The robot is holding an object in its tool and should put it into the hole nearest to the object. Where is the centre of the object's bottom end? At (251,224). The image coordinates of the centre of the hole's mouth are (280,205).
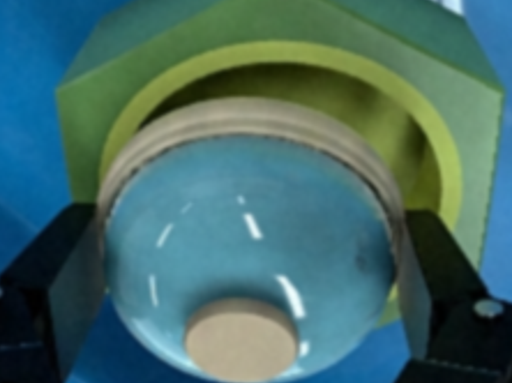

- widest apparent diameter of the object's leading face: 300 px
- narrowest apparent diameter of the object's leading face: 231 px

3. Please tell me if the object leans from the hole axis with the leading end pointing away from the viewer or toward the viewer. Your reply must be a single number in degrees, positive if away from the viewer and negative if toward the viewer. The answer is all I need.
0

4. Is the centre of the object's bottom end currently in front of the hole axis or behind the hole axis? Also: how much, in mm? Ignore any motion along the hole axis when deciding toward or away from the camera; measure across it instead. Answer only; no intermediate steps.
behind, 4.5 mm
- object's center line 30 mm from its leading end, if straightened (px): (243,317)
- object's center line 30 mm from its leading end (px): (243,317)
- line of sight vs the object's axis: 38°
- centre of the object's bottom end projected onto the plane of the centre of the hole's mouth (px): (251,219)
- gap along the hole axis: 1.9 mm

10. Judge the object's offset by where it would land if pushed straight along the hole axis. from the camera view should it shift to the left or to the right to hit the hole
to the right

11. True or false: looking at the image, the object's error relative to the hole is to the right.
False
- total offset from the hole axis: 7.6 mm
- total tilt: 0°
